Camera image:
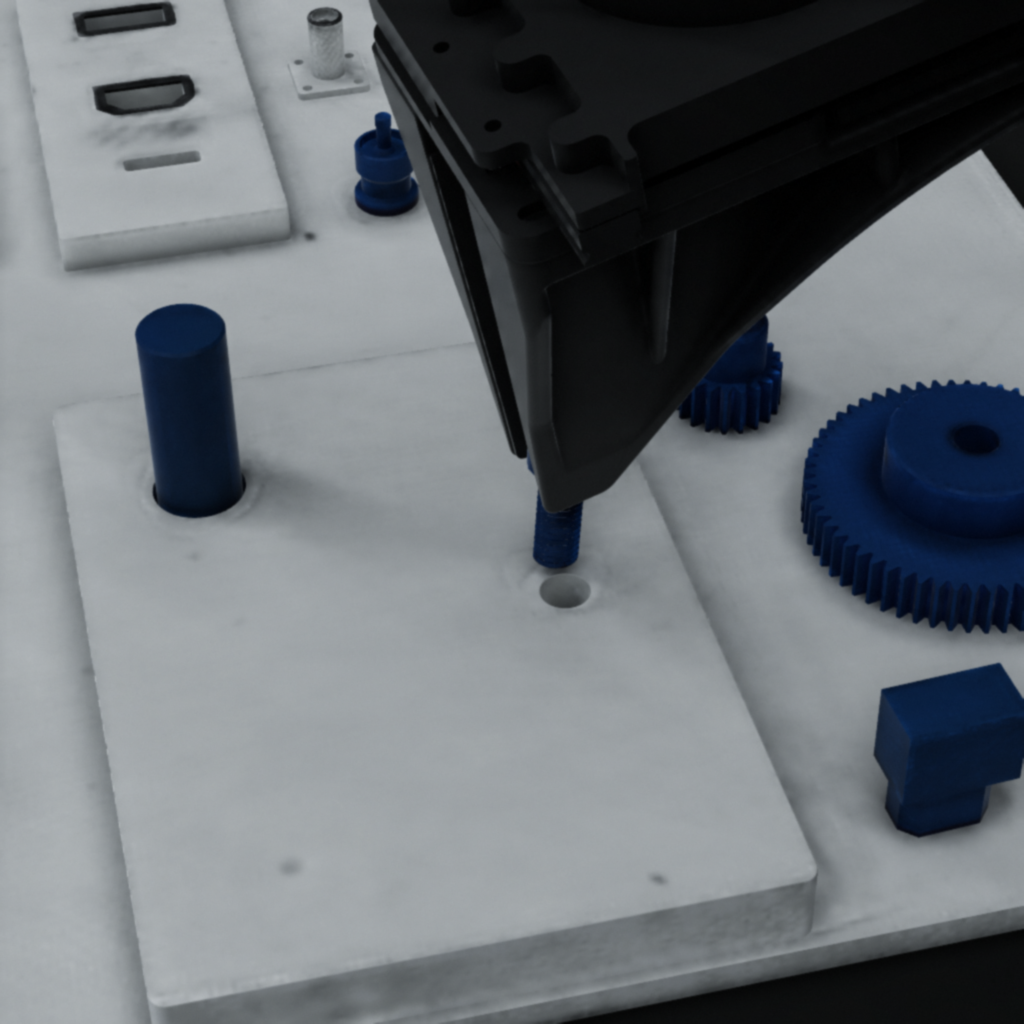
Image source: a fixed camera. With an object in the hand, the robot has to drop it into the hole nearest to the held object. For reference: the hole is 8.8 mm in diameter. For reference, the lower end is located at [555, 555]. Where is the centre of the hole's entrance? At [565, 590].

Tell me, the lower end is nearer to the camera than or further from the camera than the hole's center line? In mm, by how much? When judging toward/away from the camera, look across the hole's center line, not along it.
further, 7 mm
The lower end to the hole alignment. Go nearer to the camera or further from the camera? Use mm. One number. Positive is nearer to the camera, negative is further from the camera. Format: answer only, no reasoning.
7
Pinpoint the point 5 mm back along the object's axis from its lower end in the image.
[557, 533]
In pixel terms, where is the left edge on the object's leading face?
[532, 553]
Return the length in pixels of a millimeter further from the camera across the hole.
3.8
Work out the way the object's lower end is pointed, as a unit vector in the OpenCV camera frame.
[-0.05, 0.78, 0.62]
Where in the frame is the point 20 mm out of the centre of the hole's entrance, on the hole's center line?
[565, 504]
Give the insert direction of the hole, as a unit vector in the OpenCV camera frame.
[0.01, 0.76, 0.65]
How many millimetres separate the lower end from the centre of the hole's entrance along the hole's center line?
2 mm
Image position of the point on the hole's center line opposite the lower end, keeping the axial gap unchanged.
[565, 580]
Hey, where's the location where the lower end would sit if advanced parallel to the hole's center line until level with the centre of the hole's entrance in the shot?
[555, 565]
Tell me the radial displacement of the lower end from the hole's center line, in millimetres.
7 mm
